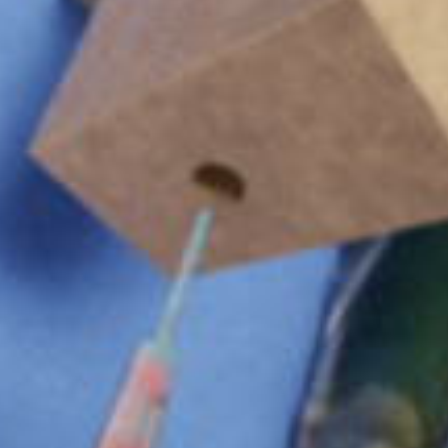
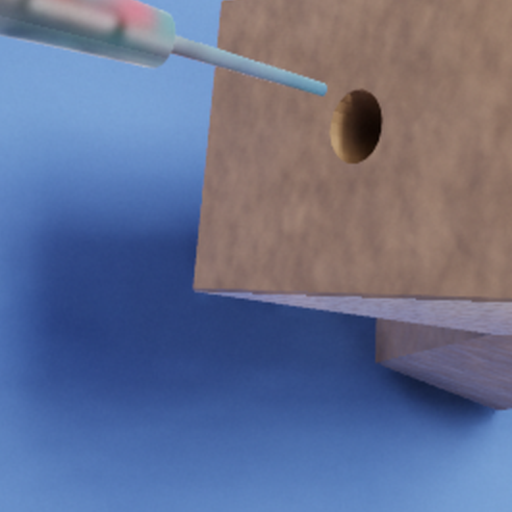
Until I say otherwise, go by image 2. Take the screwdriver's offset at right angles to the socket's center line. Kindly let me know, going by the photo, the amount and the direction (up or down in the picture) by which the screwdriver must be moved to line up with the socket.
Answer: Down, 2.4 mm
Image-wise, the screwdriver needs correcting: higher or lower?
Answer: Lower
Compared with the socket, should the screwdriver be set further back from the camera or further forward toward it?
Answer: Further back
